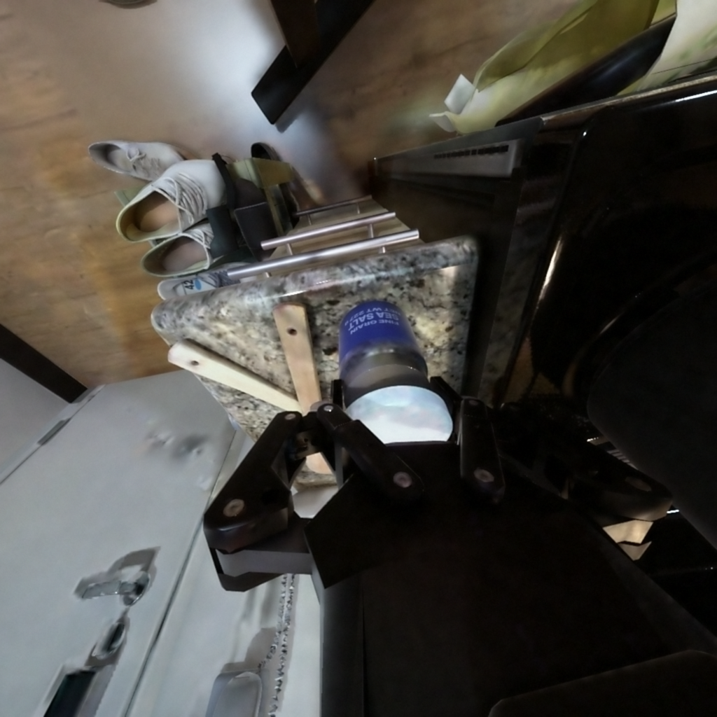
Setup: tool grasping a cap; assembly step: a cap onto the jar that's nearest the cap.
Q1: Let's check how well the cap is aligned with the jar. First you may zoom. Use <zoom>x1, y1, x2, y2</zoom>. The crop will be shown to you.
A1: <zoom>310, 330, 500, 520</zoom>
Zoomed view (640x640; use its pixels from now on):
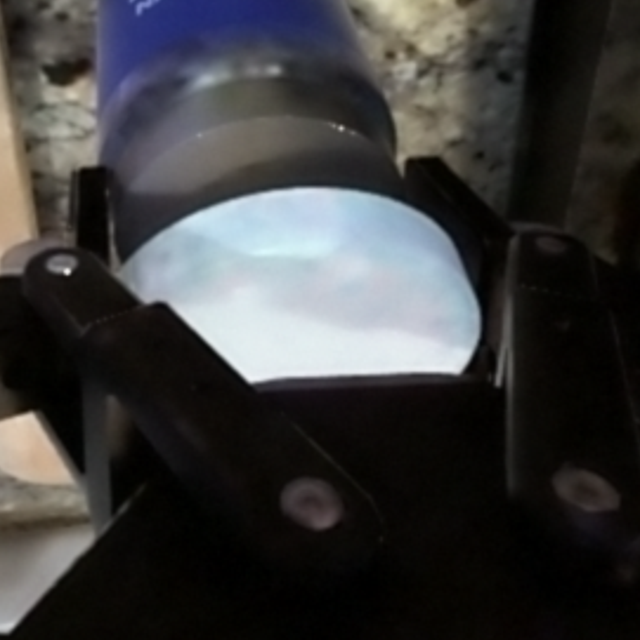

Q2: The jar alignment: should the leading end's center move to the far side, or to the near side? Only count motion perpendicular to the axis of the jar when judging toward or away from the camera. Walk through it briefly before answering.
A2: Leading end at [280, 309], jar at [260, 230]
Gap along the axis ≈ 16.2 mm
Pushed straight on, it lands at [265, 241]
Its miss has a component of 12.5 px to the far side
Scale that way ≈ 3.26 px/mm
Offset = 12.5 / 3.26 = 3.8 mm
=> Near side

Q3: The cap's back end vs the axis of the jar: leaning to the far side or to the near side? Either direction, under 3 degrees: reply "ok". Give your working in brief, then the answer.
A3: Leading end at [280, 309]
10 mm back along its center line: [290, 358]
If it were straight, that would be at [291, 358]
The difference has a component of 0.5 px to the far side
At about 3.14 px/mm, that's 0.5 / 3.14 = 0.2 mm
Its back end leans asin(0.2 / 10) = 1° that way, so its leading end points to the near side
=> ok

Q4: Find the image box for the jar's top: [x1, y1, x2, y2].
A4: [113, 119, 408, 318]

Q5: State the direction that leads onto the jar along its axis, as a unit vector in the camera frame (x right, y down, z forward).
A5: [-0.07, -0.63, 0.77]

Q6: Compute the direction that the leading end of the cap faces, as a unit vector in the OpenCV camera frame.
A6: [-0.07, -0.64, 0.76]

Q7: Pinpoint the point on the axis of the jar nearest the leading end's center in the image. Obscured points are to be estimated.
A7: [275, 298]

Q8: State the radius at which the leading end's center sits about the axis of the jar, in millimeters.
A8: 3.8
